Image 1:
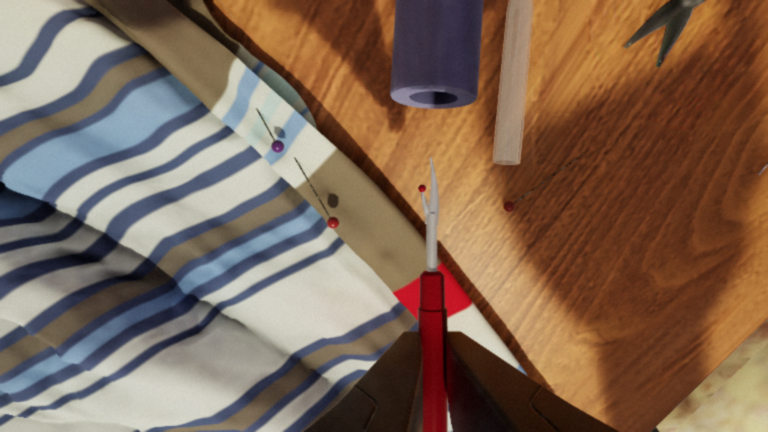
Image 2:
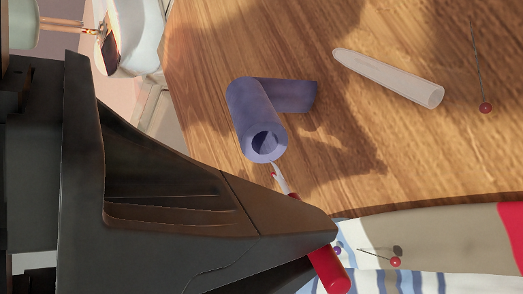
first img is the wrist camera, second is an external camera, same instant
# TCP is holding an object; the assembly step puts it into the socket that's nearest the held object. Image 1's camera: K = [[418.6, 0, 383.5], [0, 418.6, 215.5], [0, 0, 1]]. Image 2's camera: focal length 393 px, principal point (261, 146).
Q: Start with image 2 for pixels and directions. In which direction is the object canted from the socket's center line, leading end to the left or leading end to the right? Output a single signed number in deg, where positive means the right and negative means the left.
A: -3
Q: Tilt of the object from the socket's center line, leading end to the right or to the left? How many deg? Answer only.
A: left, 3°
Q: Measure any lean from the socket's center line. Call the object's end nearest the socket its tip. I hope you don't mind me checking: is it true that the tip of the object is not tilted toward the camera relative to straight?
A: Yes
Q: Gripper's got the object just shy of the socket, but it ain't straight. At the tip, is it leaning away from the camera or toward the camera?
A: Away
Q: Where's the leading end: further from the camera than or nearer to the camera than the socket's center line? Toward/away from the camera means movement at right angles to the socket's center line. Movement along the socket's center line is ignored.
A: nearer
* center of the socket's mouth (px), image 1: (433, 98)
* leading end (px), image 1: (431, 157)
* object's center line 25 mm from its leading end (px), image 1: (432, 260)
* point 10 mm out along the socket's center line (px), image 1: (430, 139)
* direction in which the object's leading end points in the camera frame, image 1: [-0.01, -1.00, -0.03]
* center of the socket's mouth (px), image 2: (264, 143)
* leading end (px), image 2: (270, 159)
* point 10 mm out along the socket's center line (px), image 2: (269, 155)
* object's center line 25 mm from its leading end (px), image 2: (288, 193)
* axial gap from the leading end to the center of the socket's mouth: 14 mm
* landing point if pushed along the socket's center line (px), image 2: (262, 142)
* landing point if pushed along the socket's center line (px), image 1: (435, 97)
